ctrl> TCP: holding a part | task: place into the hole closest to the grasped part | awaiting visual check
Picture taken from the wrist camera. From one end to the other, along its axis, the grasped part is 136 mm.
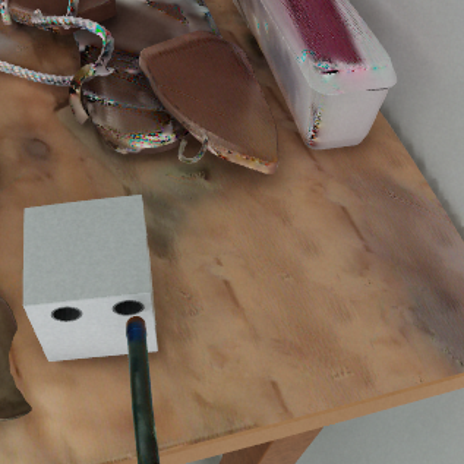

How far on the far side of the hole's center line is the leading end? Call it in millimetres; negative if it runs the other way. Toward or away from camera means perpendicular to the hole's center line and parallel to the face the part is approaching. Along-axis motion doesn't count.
-1.8
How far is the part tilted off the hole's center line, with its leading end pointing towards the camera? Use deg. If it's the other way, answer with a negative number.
-18
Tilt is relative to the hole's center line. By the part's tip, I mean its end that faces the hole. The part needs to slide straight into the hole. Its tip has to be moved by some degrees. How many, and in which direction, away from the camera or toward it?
18 degrees, toward the camera.
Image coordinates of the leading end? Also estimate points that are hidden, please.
(135, 320)
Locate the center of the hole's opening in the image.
(128, 308)
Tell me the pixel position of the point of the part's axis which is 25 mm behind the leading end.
(139, 363)
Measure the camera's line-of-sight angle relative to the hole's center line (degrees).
60
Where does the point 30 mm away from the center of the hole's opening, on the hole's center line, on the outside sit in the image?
(132, 370)
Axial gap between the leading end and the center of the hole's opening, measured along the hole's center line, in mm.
7.6 mm
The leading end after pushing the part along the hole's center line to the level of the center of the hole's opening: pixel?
(134, 305)
